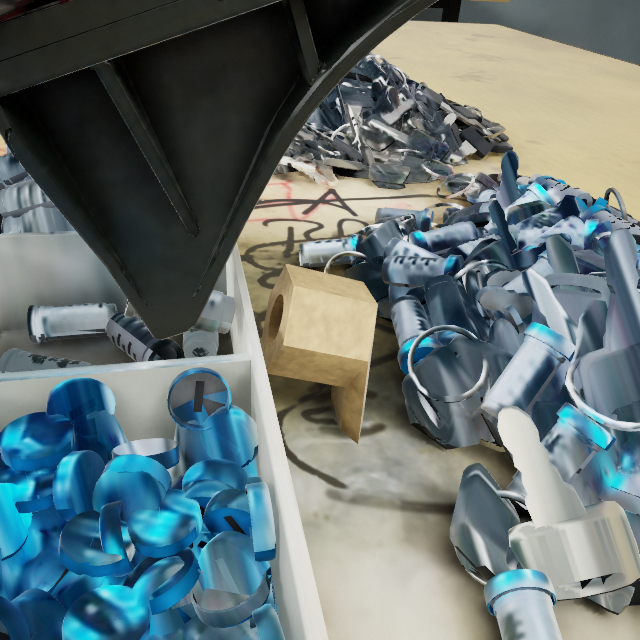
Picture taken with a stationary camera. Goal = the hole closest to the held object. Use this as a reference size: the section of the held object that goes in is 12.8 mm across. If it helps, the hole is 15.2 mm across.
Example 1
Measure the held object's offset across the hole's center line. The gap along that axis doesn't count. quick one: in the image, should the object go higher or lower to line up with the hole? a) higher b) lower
a
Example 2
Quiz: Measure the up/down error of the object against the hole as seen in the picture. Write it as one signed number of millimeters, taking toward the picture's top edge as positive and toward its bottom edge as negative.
-2.1 mm
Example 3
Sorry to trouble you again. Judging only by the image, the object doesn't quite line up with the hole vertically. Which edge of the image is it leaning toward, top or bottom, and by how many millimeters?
Bottom, 2.1 mm
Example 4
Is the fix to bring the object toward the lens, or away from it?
Toward the lens, 4.4 mm.
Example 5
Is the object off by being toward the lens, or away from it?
Away from the lens, 4.4 mm.
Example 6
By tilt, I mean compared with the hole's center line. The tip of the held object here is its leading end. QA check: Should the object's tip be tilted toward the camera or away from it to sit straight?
The tip should be tilted 3° toward the camera.
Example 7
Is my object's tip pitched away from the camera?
Yes.
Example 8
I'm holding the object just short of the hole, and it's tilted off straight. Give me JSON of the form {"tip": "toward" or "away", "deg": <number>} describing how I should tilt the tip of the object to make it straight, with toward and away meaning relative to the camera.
{"tip": "toward", "deg": 3}
